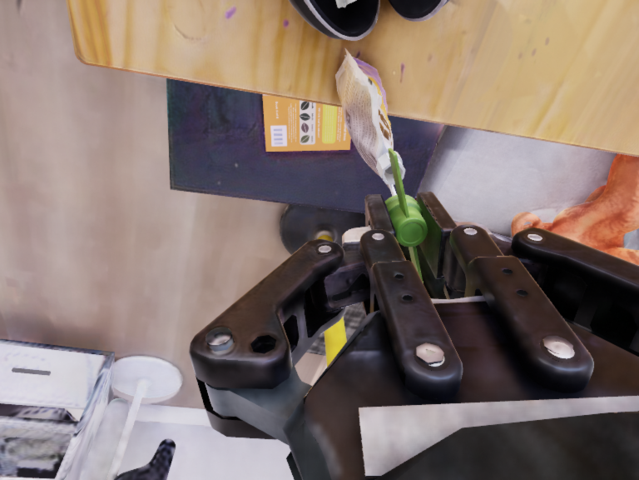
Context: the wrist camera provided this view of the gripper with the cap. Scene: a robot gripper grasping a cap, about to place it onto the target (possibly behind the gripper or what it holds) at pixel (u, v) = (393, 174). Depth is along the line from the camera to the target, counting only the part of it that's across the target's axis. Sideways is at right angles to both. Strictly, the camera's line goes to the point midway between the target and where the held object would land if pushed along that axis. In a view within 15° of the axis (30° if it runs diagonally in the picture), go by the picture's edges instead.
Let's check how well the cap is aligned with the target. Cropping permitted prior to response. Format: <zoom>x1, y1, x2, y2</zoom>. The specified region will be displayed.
<zoom>340, 150, 480, 290</zoom>
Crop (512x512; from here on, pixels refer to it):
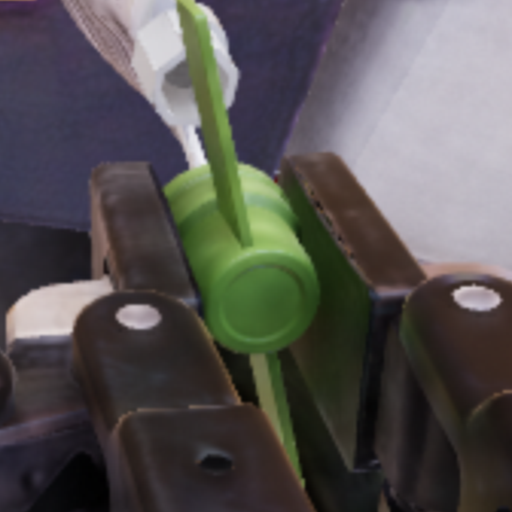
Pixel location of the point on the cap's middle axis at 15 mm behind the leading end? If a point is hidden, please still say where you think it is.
[251, 285]
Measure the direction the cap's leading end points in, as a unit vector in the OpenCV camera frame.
[-0.09, -0.46, 0.88]
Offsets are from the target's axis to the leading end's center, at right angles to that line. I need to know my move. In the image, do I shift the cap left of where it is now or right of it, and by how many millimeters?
Right of it, 6 mm
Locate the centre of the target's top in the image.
[194, 88]
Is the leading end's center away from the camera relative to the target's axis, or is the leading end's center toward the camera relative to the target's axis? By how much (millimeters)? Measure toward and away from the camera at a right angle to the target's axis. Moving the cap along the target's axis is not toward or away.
0 mm
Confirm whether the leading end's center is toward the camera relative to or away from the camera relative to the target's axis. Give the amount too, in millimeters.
0 mm
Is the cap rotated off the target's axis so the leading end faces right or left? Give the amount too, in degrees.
Left, 4.7 deg
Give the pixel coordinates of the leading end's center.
[213, 231]
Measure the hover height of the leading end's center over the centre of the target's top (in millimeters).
32 mm
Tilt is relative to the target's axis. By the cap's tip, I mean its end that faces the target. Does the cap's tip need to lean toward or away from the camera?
It needs to lean toward the camera.
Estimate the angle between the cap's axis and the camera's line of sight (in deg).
28.7 deg
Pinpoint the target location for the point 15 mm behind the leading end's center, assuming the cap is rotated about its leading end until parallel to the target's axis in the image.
[247, 304]
